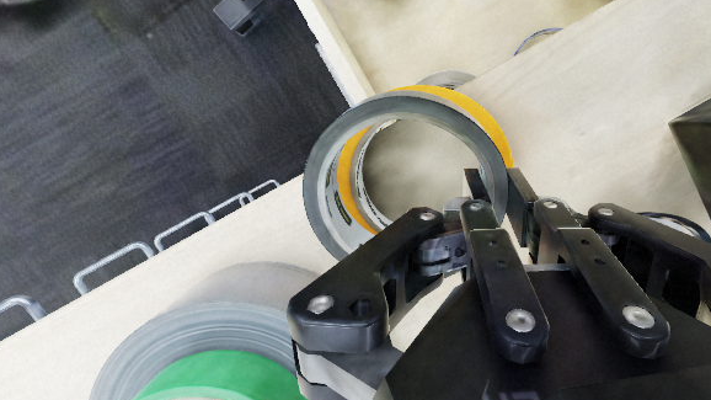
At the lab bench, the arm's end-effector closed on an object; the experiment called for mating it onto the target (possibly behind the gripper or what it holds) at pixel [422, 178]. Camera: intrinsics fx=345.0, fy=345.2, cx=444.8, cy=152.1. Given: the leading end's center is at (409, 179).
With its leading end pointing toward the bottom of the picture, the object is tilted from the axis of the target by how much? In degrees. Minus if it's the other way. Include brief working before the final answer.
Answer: Leading end at (409, 179)
20 mm back along its center line: (407, 195)
If it were straight, that would be at (408, 188)
The difference has a component of 7.4 px toward the bottom of the picture
At about 2.08 px/mm, that's 7.4 / 2.08 = 3.6 mm
Its tail end leans asin(3.6 / 20) = 10° that way, so its leading end points toward the top of the picture
Final answer: -10
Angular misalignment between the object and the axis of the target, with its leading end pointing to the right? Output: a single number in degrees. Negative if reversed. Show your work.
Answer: Leading end at (409, 179)
20 mm back along its center line: (407, 195)
If it were straight, that would be at (408, 188)
The difference has a component of 0.9 px to the left
At about 2.13 px/mm, that's 0.9 / 2.13 = 0.4 mm
Its tail end leans asin(0.4 / 20) = 1° that way, so its leading end points to the right
Final answer: 1
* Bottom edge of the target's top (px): (423, 268)
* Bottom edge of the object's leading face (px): (411, 257)
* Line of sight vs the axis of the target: 11 degrees
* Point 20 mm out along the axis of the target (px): (423, 186)
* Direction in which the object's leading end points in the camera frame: [-0.06, -0.29, 0.95]
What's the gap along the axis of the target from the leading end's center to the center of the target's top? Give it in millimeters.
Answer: Can't tell exactly when looking along the axis: probably 0 to 17 mm. A look from the side would settle it.
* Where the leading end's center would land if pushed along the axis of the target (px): (410, 175)
